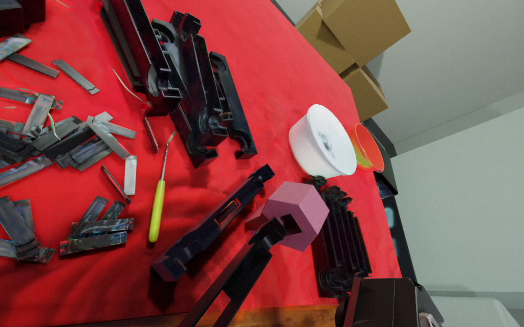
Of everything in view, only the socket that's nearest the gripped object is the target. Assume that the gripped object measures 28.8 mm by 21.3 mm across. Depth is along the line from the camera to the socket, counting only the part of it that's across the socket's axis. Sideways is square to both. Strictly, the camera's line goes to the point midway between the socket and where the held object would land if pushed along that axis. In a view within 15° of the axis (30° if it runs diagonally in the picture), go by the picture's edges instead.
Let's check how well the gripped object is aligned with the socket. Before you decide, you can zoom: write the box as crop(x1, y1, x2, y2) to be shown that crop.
crop(210, 190, 340, 320)
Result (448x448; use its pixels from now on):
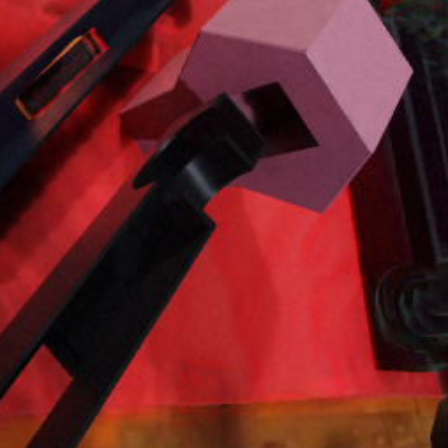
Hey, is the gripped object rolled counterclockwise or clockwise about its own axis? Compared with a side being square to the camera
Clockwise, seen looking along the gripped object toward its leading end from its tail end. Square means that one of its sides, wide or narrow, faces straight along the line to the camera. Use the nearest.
clockwise
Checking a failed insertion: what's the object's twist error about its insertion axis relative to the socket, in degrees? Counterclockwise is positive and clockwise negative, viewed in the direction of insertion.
9°
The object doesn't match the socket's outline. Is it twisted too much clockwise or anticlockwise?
anticlockwise
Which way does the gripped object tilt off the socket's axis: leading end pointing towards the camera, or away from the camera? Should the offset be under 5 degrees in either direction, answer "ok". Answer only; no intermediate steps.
ok
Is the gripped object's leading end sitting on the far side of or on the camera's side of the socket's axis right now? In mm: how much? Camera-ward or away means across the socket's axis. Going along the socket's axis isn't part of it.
camera's side, 0.1 mm
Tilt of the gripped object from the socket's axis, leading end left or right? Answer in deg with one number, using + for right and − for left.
-1
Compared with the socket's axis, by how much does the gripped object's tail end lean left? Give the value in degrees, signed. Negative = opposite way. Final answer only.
-1
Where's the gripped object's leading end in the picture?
[219, 132]
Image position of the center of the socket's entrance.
[261, 123]
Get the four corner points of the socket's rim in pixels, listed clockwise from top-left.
[207, 102], [277, 81], [320, 145], [247, 162]
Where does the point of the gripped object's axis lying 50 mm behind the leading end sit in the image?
[134, 249]
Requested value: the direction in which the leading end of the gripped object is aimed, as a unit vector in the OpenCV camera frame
[0.51, -0.40, 0.76]
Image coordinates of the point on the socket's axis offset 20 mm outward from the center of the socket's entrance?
[234, 162]
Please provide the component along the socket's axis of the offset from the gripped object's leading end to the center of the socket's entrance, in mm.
14.3 mm
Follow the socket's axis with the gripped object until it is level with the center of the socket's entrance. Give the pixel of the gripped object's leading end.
[239, 105]
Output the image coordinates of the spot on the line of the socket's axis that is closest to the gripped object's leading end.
[242, 150]
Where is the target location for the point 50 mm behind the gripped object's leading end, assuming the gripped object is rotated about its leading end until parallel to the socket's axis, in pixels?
[131, 246]
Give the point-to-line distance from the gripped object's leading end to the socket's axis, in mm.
9.3 mm
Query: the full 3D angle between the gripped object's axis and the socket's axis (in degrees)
1 degree
